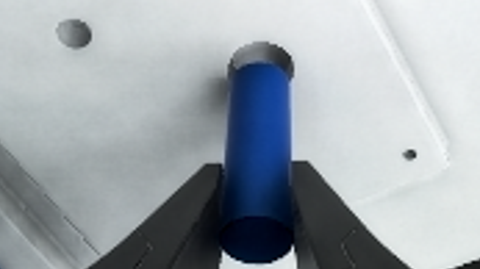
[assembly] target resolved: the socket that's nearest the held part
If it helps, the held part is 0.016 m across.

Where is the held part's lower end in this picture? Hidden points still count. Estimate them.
(260, 83)

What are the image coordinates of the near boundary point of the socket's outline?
(261, 42)

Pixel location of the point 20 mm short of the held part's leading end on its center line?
(258, 140)

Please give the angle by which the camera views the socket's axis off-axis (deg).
36

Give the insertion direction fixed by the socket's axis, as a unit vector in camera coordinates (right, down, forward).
[0.01, -0.46, 0.89]

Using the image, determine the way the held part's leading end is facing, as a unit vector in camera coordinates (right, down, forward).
[0.02, -0.54, 0.84]

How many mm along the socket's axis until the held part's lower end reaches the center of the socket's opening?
1.1 mm

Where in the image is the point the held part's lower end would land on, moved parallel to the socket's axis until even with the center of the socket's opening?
(260, 81)

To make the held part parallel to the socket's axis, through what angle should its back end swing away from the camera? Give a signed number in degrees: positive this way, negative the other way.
-5

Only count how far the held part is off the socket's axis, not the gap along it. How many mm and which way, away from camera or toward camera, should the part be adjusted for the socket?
3.7 mm toward the camera.

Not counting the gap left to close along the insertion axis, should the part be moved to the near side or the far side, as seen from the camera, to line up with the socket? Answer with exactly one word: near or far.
near

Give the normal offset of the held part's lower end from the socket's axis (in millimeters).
3.7
